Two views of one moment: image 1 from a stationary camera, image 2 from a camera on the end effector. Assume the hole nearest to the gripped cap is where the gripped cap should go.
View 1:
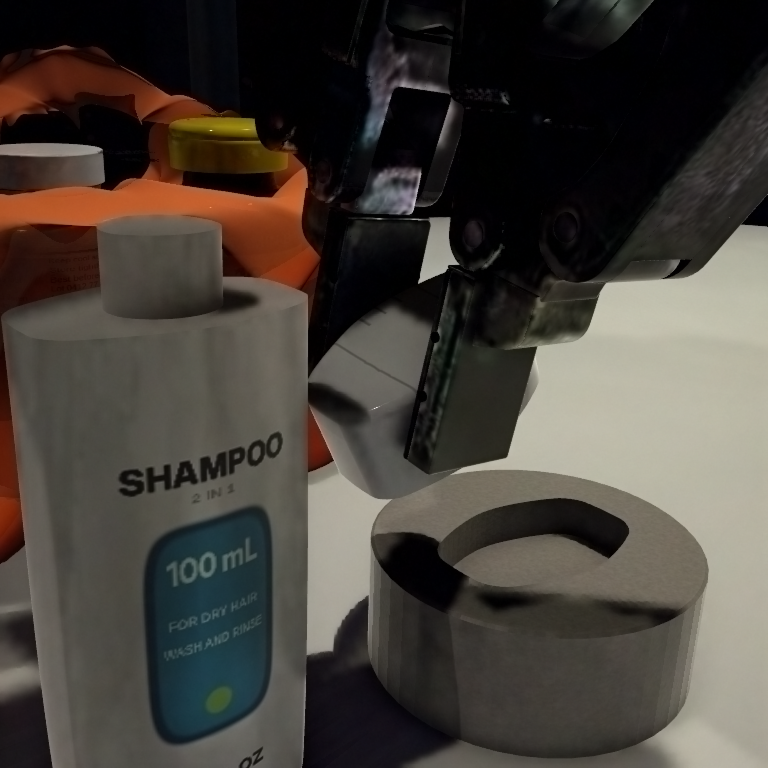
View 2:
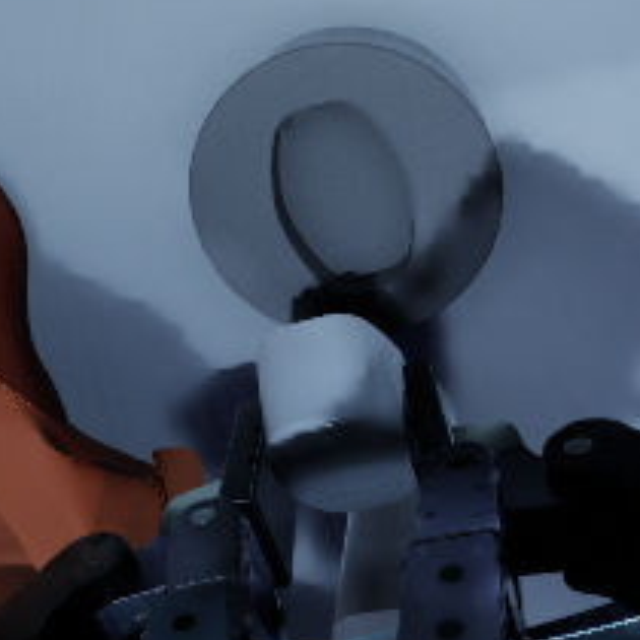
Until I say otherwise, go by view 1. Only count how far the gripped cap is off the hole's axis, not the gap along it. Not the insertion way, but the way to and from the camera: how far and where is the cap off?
14.8 mm too close to the camera
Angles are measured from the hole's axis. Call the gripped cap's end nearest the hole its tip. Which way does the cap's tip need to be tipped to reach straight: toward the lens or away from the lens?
Toward the lens, by 24°.
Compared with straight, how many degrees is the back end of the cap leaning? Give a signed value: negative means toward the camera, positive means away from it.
-24°
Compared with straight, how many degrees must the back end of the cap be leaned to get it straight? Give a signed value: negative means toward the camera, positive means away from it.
+24°
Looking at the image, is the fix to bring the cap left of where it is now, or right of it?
The fix is to bring it right.
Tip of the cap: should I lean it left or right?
Left.
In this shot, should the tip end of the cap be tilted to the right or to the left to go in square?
It should be tilted to the left.
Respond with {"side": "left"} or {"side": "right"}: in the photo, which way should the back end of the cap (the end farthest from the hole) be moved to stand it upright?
{"side": "right"}
